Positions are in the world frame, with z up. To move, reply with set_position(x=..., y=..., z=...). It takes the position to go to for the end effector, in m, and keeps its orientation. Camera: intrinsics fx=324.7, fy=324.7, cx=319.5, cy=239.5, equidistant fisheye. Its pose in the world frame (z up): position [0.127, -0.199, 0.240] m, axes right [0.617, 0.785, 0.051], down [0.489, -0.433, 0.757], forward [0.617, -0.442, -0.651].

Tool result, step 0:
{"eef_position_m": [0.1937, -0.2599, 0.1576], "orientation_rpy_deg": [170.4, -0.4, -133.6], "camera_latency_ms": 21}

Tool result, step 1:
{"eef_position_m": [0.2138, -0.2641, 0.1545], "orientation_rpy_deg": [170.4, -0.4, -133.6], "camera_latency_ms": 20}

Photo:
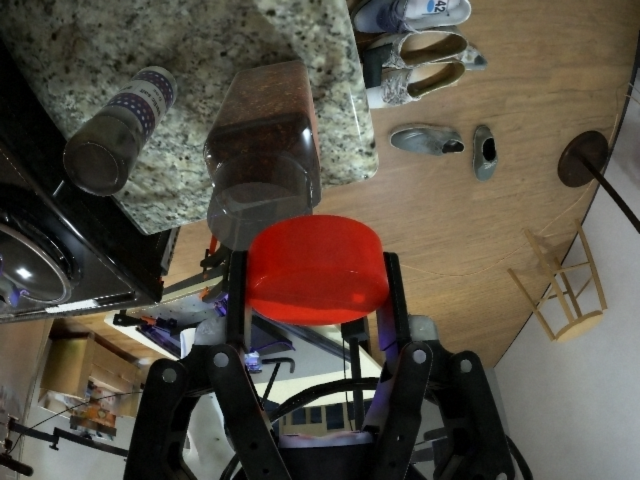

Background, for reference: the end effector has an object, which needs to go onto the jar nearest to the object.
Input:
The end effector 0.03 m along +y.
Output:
set_position(x=0.2138, y=-0.2341, z=0.1545)
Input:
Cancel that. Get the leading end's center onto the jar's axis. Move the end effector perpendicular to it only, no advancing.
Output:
set_position(x=0.1990, y=-0.2846, z=0.1545)
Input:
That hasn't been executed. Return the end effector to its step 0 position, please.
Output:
set_position(x=0.1937, y=-0.2599, z=0.1576)
